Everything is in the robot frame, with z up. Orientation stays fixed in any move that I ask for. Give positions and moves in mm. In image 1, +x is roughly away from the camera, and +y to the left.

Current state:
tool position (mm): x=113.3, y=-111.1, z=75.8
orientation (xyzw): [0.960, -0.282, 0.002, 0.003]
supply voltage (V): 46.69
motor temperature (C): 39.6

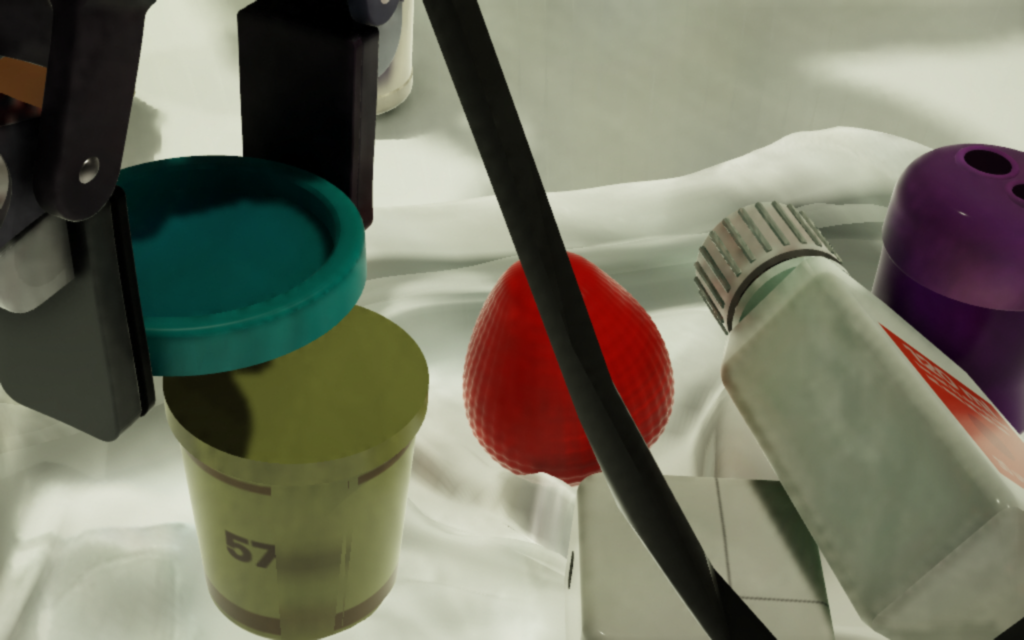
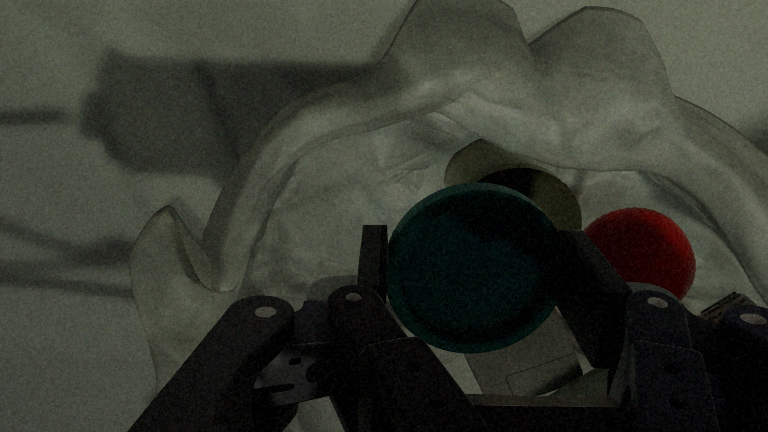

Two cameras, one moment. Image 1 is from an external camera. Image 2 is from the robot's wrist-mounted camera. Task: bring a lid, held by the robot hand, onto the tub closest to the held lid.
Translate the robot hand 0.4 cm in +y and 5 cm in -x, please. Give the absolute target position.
x=63.3, y=-107.1, z=75.8
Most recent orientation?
[0.960, -0.282, 0.002, 0.003]
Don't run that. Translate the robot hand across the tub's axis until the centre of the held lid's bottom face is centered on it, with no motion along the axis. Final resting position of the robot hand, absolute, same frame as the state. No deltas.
x=127.7, y=-125.0, z=75.8
